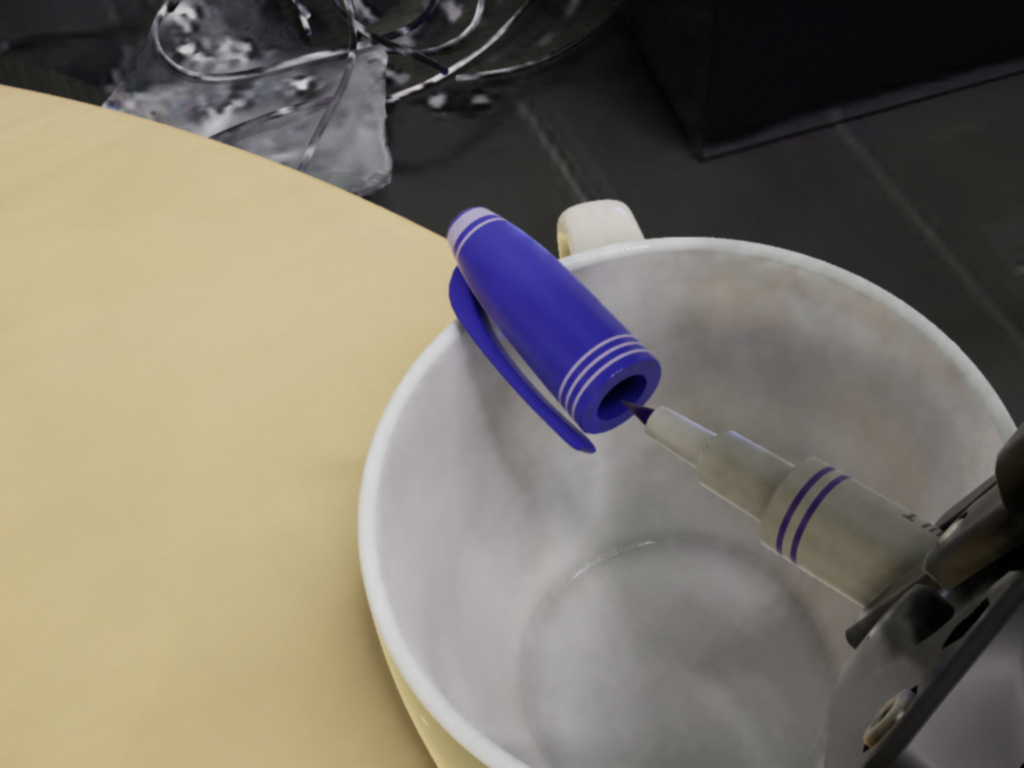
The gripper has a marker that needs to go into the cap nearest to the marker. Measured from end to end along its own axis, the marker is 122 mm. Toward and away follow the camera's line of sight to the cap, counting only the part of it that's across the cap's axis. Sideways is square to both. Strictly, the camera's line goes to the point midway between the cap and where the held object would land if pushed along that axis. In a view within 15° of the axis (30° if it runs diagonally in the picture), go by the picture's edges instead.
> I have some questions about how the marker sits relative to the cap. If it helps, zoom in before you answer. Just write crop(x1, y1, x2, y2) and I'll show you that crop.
crop(550, 310, 800, 560)
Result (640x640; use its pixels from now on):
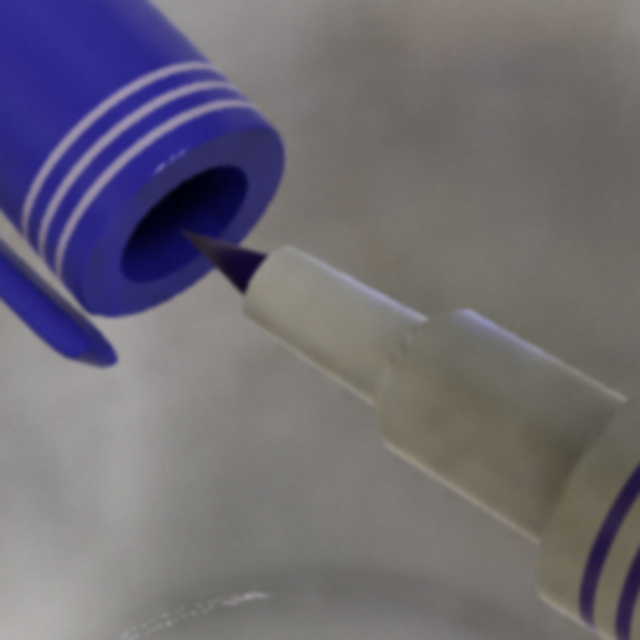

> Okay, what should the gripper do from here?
Swing the marker's rear end 15.0° left and 4.1° away from the camera, pivoting on its leading end. Shift the marker 9.5 mm away from the camera. Then push it straight in.

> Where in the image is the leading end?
(177, 228)

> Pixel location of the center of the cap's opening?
(184, 224)

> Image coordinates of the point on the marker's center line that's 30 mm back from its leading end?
(548, 450)

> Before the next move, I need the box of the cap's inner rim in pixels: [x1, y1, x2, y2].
[120, 165, 247, 282]

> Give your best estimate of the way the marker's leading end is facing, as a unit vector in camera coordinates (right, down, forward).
[-0.71, -0.45, 0.54]

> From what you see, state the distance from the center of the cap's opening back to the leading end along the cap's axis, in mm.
4.3 mm

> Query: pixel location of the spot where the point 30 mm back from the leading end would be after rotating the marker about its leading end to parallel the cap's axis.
(472, 554)

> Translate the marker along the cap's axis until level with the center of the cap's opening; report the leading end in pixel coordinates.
(137, 184)

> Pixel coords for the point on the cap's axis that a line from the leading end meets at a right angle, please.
(222, 267)
